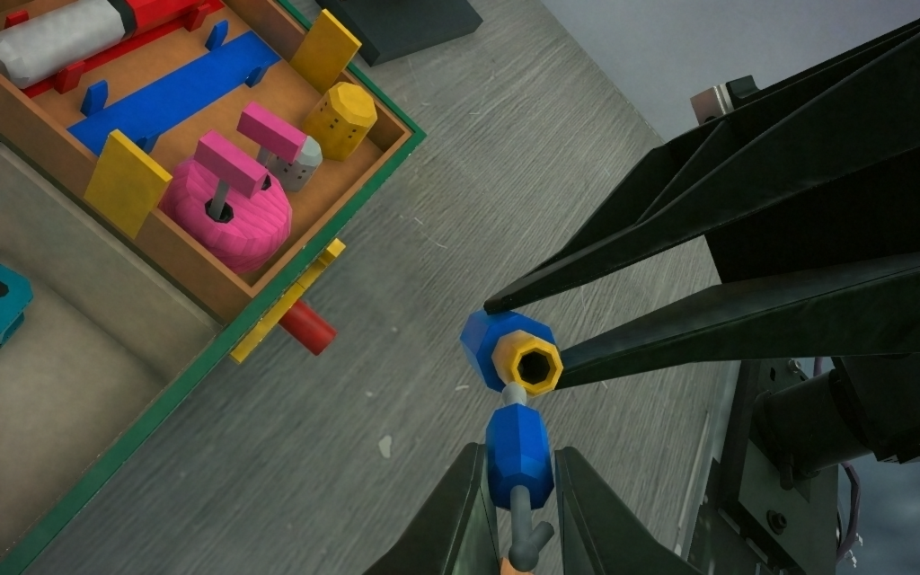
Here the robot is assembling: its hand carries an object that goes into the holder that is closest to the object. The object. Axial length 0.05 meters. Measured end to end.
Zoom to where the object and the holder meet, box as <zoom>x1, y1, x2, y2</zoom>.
<zoom>450, 290, 610, 450</zoom>
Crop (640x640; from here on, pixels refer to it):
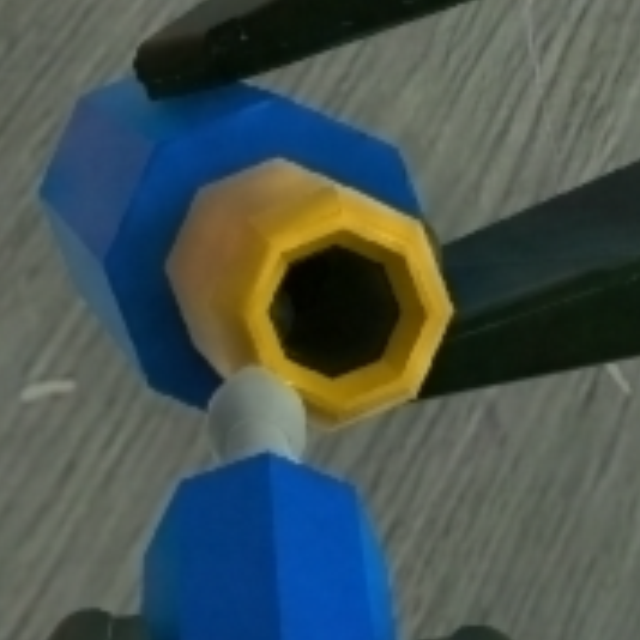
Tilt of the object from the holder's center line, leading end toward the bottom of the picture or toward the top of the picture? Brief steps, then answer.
Leading end at [253, 380]
20 mm back along its center line: [266, 594]
If it were straight, that would be at [327, 479]
The difference has a component of 118.2 px toward the bottom of the picture
At about 25.29 px/mm, that's 118.2 / 25.29 = 4.7 mm
Its back end leans asin(4.7 / 20) = 14° that way, so its leading end points toward the top of the picture
Answer: up
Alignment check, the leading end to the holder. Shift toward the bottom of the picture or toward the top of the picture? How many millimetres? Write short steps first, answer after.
Leading end at [253, 380], holder at [340, 314]
Gap along the axis ≈ 1.3 mm
Pushed straight in, it lands at [249, 374]
Its miss has a component of 59.7 px toward the bottom of the picture
Scale that way ≈ 21.26 px/mm
Offset = 59.7 / 21.26 = 2.8 mm
Answer: up, 2.8 mm
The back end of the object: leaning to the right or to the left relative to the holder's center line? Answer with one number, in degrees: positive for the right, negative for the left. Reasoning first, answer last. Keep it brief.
Leading end at [253, 380]
20 mm back along its center line: [266, 594]
If it were straight, that would be at [327, 479]
The difference has a component of 58.1 px to the left
At about 25.38 px/mm, that's 58.1 / 25.38 = 2.3 mm
Its back end leans asin(2.3 / 20) = 7° that way, so its leading end points to the right
Answer: -7
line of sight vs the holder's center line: 14 deg
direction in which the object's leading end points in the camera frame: [0.05, -0.28, 0.96]
